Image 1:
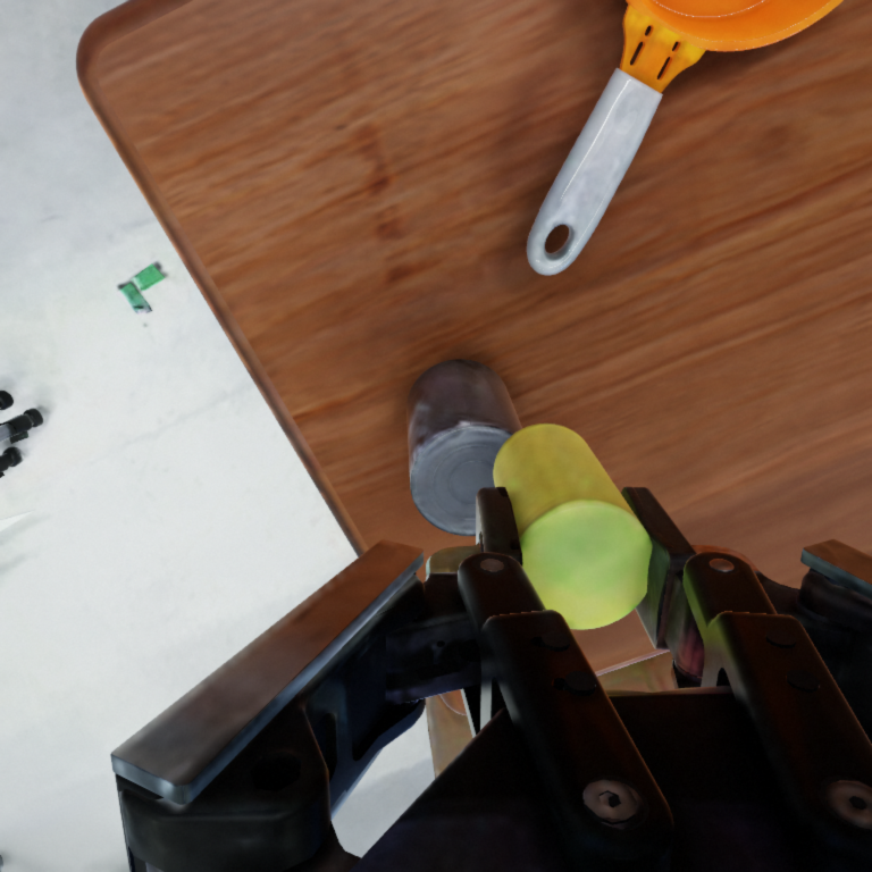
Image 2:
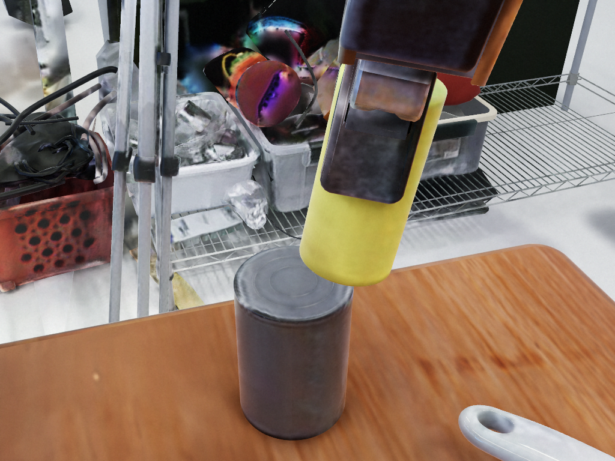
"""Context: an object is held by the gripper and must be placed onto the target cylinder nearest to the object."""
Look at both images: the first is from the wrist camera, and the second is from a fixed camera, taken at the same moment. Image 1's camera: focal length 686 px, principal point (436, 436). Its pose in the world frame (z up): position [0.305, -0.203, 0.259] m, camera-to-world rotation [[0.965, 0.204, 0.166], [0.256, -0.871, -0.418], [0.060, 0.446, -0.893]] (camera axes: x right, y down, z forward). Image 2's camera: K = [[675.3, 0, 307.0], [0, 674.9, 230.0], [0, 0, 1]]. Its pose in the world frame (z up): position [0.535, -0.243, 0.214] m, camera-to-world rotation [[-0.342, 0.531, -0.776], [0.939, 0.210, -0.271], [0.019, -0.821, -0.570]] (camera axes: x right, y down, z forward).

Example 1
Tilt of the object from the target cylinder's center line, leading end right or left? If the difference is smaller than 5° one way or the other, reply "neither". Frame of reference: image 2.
Left
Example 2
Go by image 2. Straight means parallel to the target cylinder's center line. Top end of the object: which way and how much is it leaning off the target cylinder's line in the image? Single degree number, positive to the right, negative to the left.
10°
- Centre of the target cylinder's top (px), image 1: (474, 483)
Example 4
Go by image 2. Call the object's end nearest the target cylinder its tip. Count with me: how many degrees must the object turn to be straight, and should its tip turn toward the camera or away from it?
3 degrees, away from the camera.
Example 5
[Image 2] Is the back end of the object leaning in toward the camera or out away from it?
away
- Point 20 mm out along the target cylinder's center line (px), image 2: (294, 234)
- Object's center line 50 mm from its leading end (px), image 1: (575, 547)
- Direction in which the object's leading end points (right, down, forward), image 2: [-0.19, 0.83, 0.52]
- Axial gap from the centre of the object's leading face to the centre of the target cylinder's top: 24.1 mm
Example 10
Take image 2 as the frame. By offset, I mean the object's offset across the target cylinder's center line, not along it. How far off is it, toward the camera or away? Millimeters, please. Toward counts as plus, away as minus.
+18.1 mm
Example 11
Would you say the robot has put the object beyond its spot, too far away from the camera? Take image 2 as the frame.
No
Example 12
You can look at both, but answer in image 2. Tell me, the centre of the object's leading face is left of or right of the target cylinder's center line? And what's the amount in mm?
Right, 16.9 mm
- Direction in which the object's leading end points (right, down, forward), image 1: [0.01, -0.29, 0.96]
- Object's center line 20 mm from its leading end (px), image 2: (359, 204)
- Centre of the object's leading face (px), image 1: (543, 471)
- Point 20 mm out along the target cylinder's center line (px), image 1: (481, 516)
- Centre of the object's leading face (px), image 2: (344, 258)
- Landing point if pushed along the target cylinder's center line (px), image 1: (528, 434)
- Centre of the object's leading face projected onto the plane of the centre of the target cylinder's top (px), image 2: (341, 316)
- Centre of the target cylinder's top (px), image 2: (293, 280)
